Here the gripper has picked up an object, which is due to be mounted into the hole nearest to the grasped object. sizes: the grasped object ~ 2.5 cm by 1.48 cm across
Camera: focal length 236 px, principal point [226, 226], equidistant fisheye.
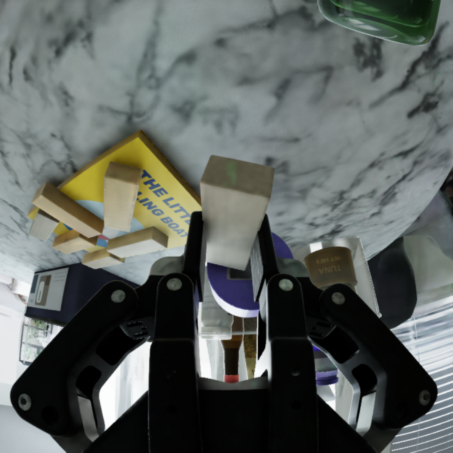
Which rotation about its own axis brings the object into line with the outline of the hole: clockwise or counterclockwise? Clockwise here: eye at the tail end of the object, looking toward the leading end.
Counterclockwise

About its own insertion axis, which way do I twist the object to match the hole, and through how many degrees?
Counterclockwise, through 12 degrees.

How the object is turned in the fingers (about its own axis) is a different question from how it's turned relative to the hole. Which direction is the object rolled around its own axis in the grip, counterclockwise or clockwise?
Clockwise

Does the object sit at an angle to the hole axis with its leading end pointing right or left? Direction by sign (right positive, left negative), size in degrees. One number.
-3

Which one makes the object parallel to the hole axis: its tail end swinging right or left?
Left

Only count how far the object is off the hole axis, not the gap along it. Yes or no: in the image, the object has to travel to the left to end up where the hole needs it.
No

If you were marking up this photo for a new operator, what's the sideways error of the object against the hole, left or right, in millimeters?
Left, 15.5 mm

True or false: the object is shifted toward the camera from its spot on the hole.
False

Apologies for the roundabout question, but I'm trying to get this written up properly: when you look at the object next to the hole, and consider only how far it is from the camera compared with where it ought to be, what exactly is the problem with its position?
It's too far from the camera
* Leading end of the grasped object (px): [227, 255]
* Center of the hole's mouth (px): [251, 265]
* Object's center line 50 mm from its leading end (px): [233, 212]
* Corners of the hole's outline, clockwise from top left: [229, 252], [272, 252], [274, 278], [229, 278]
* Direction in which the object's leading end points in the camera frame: [-0.05, 0.50, 0.87]
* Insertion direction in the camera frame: [0.01, 0.49, 0.87]
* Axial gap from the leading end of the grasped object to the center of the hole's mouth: 1.6 mm
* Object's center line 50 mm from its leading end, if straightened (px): [227, 212]
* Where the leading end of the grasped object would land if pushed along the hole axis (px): [227, 256]
